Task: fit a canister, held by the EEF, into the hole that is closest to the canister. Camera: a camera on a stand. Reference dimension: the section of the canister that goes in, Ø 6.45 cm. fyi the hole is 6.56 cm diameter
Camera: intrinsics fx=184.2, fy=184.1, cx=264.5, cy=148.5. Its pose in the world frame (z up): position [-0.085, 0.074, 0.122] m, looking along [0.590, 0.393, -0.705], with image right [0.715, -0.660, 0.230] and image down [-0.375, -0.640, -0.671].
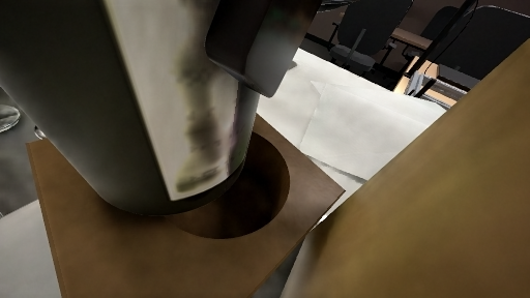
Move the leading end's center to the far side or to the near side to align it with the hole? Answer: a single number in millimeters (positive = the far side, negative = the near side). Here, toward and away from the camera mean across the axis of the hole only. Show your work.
Leading end at [178, 152], hole at [226, 168]
Gap along the axis ≈ 1.9 mm
Pushed straight in, it lands at [178, 155]
Its miss has a component of 14.8 px to the far side
Scale that way ≈ 1.61 px/mm
Offset = 14.8 / 1.61 = 9.2 mm
=> -9.2
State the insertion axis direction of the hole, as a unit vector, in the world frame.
[0.00, 0.00, -1.00]
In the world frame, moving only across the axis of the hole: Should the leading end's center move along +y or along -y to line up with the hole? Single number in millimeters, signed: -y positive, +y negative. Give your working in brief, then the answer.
Move right ≈ 22.3 mm, along [0.87, -0.49, 0.00]
Move to the far side ≈ -9.2 mm, along [0.49, 0.87, 0.00]
y: 22.3 × -0.49 + -9.2 × 0.87 = -18.9 mm
=> +18.9
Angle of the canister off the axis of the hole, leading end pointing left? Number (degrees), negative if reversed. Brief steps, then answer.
Leading end at [178, 152]
50 mm back along its center line: [157, 38]
If it were straight, that would be at [160, 38]
The difference has a component of 3.3 px left
At about 4.0 px/mm, that's 3.3 / 4.0 = 0.8 mm
Its top leans asin(0.8 / 50) = 1° that way, so its leading end points right
=> -1
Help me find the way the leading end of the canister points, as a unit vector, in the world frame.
[0.02, 0.00, -1.00]
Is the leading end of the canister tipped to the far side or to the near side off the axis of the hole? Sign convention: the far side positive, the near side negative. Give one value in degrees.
0
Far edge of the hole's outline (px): [222, 124]
